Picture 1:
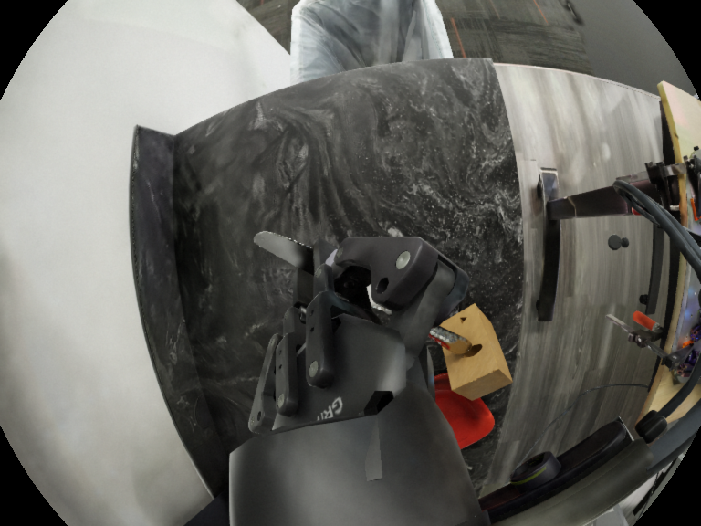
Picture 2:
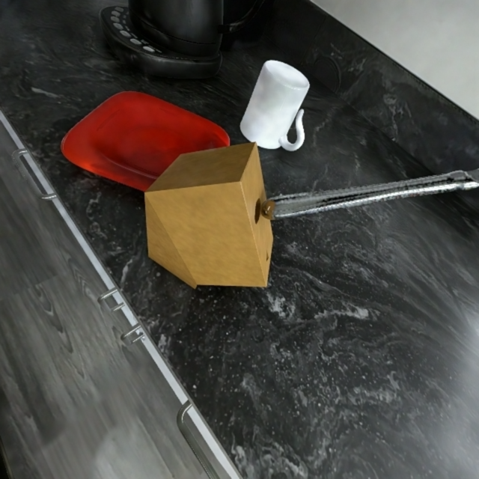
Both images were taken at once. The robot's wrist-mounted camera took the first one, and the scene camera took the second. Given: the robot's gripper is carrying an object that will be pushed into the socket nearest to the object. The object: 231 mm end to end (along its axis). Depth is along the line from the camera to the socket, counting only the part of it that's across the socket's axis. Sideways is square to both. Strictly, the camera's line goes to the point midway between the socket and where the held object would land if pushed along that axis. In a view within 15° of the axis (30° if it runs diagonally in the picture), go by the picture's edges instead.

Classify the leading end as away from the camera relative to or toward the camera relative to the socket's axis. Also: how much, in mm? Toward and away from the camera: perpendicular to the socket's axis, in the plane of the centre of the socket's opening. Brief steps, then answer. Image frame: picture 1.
Picture 1: leading end at [467, 350], socket at [472, 350]
Picture 2: leading end at [260, 210], socket at [257, 210]
Let g be the gap along the axis, d the offset away from picture 1's camera, and s the offset downward in picture 1
s ≈ 3.2 mm
In picture 1 it looks 5.2 mm out along the axis: 0.53 g + 0.85 d - 0.01 s = 5.2
In picture 2 it looks 1.8 mm out along the axis: 0.98 g + 0.19 d + 0.1 s = 1.8
Solving: g = 0.4 mm, d = 5.9 mm
=> away, 5.9 mm
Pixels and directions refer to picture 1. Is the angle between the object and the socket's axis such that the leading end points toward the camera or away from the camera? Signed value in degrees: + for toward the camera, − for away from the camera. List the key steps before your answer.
Leading end at [467, 350]
50 mm back along its center line: [440, 335]
If it were straight, that would be at [445, 331]
The difference has a component of 1.6 px away from the camera
At about 0.81 px/mm, that's 1.6 / 0.81 = 2.0 mm
Its tail end leans asin(2.0 / 50) = 2° that way, so its leading end points toward the camera
=> 2
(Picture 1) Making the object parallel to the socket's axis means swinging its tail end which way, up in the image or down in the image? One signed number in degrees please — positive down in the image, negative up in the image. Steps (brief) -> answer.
Leading end at [467, 350]
50 mm back along its center line: [440, 335]
If it were straight, that would be at [445, 331]
The difference has a component of 6.0 px down in the image
At about 1.08 px/mm, that's 6.0 / 1.08 = 5.6 mm
Its tail end leans asin(5.6 / 50) = 6° that way, so its leading end points up in the image
=> -6
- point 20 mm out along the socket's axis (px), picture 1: [465, 344]
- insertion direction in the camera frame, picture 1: [0.70, 0.56, 0.43]
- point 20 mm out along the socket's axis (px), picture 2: [289, 208]
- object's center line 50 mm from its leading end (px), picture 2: [339, 198]
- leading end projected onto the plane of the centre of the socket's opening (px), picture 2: [259, 210]
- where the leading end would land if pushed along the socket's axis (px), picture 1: [467, 350]
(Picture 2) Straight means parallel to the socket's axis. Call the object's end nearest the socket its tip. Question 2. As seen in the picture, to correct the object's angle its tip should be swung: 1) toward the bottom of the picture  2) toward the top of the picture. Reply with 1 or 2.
2
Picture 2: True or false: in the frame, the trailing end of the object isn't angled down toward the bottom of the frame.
True
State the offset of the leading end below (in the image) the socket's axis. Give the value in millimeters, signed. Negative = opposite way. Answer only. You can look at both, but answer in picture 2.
-0.1
